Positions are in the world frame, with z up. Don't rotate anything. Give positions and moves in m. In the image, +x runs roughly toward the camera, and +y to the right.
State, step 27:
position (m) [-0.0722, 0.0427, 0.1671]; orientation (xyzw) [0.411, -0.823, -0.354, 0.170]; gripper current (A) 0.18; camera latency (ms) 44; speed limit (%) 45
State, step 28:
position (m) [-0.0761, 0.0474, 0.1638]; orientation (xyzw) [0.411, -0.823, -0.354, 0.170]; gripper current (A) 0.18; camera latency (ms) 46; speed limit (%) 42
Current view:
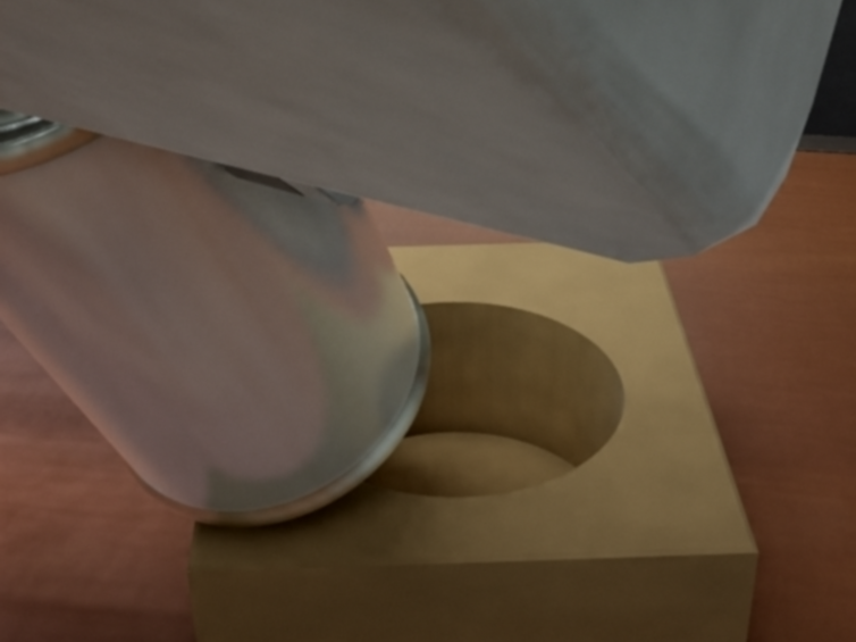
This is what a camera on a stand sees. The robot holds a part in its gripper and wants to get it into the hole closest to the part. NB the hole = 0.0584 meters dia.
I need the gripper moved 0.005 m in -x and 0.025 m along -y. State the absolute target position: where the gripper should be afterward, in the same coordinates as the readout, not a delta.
[-0.0811, 0.0224, 0.1638]
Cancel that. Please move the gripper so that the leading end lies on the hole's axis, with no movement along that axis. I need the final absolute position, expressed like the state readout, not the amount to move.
[-0.0852, 0.0788, 0.1638]
